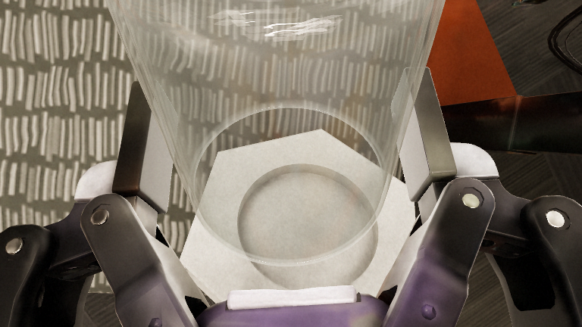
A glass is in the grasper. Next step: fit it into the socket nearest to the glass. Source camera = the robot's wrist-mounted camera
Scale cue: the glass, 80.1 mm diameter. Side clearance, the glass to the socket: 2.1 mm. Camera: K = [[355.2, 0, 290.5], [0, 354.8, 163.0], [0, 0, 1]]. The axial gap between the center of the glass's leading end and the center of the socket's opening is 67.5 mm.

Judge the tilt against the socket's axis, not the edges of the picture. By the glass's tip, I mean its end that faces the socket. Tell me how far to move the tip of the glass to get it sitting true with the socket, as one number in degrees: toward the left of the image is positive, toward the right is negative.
8°
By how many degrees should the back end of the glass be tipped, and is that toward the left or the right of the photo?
8°, toward the right.
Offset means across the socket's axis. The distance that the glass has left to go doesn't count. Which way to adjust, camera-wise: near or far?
Far.
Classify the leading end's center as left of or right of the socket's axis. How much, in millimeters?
left, 15.7 mm
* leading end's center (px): (288, 173)
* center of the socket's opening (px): (308, 220)
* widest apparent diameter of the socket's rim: 143 px
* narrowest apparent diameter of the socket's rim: 127 px
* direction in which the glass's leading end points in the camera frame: [0.02, 0.60, 0.80]
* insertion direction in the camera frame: [-0.11, 0.59, 0.80]
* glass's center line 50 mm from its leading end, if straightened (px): (305, 80)
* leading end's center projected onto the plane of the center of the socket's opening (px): (275, 240)
